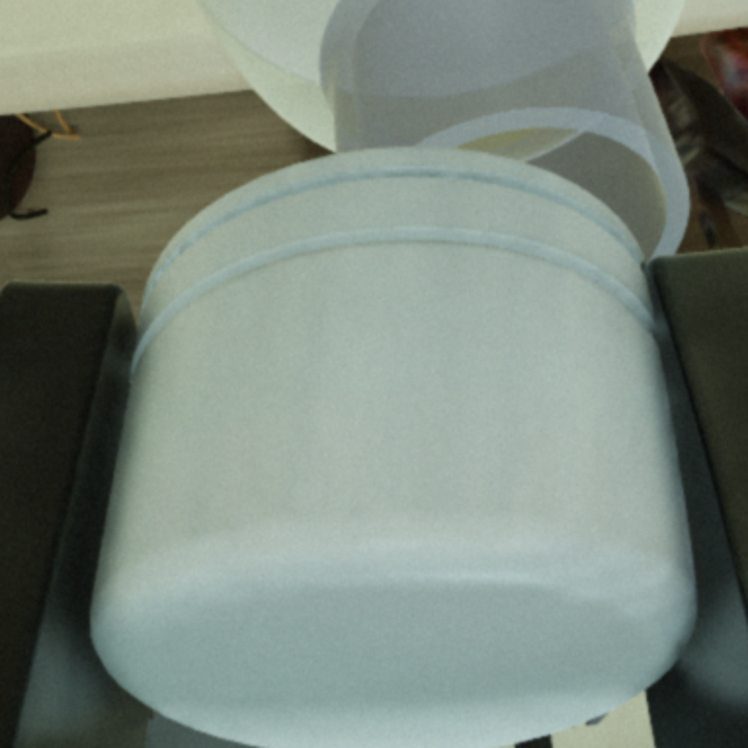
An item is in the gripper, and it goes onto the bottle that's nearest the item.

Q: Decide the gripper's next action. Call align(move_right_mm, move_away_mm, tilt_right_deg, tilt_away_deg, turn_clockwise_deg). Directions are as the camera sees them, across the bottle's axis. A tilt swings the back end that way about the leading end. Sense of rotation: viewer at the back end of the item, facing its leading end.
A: align(8.6, 3.3, 3, 3, 0)
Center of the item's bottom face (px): (396,329)
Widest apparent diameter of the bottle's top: 358 px
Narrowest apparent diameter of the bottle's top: 233 px
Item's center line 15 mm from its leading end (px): (403,541)
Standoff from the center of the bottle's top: 8.2 mm
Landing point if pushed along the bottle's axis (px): (387,233)
